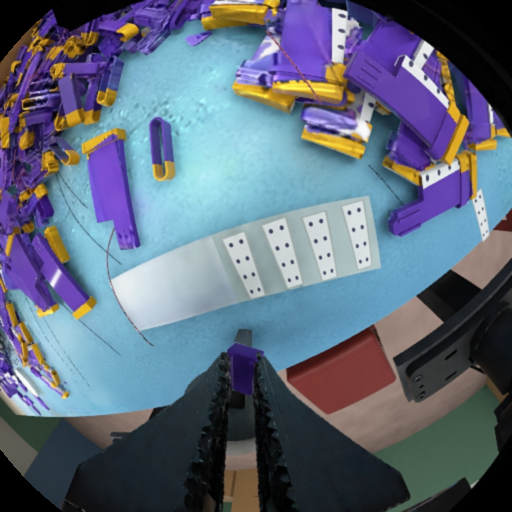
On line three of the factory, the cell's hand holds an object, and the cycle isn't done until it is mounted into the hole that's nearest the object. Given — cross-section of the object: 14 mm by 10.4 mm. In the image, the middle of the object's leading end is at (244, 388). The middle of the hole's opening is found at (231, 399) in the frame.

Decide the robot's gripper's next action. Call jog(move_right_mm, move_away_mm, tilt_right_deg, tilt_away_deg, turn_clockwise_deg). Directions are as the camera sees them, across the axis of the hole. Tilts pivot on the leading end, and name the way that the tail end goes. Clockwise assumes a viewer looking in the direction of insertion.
jog(-6.6, 2.6, 0, -5, -21)
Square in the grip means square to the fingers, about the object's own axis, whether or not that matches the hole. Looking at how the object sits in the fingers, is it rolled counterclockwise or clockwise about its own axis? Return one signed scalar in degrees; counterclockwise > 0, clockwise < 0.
-27
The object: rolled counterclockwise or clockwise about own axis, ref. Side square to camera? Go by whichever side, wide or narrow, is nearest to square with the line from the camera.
Clockwise
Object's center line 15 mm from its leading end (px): (245, 366)
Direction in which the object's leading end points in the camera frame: [-0.04, 0.97, 0.23]
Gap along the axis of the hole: 13 mm
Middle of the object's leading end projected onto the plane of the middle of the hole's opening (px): (244, 403)
